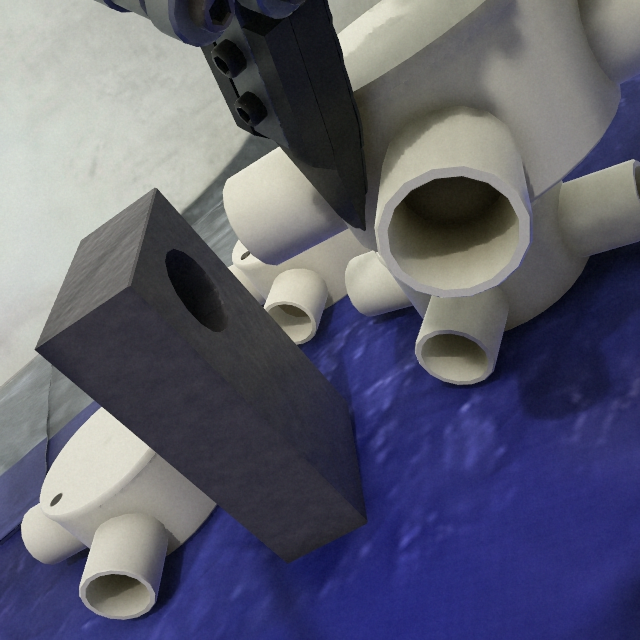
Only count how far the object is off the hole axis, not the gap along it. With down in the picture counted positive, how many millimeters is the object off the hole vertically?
-6.7 mm

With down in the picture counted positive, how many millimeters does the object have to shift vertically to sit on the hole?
6.7 mm

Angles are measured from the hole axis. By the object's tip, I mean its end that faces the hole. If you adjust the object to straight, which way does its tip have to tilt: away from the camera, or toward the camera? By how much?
Toward the camera, 11 degrees

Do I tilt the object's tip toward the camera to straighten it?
Yes.

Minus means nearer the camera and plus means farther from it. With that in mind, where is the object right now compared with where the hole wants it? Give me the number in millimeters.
-1.5 mm

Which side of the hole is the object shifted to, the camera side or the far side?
The camera side, 1.5 mm.

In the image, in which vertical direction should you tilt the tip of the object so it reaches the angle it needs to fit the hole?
Down
